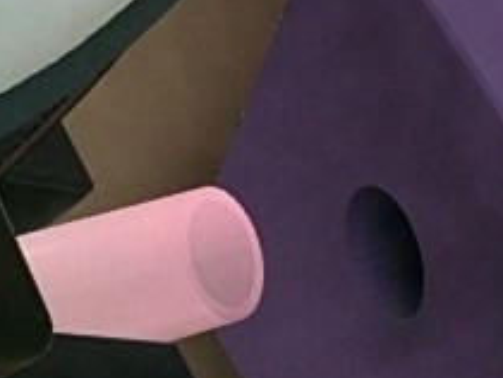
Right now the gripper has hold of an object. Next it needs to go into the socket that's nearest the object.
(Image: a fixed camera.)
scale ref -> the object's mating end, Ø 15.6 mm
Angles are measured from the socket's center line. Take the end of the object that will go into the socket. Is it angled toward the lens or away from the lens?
Away from the lens
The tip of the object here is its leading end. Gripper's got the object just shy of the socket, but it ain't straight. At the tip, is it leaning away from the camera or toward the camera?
Away
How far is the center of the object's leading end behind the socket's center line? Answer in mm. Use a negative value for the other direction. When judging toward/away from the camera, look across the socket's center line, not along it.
-8.2
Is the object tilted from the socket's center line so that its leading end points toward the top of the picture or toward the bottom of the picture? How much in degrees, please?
Down, 1°
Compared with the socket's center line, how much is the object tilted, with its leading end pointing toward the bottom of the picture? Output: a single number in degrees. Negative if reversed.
1
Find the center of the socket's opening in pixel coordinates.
[384, 253]
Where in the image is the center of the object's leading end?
[221, 253]
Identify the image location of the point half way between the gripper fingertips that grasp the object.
[70, 308]
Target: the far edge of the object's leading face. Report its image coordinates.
[184, 265]
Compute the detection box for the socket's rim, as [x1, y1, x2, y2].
[345, 185, 423, 321]
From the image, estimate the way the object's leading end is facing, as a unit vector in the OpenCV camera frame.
[0.78, -0.20, 0.60]
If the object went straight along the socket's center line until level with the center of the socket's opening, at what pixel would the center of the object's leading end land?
[404, 198]
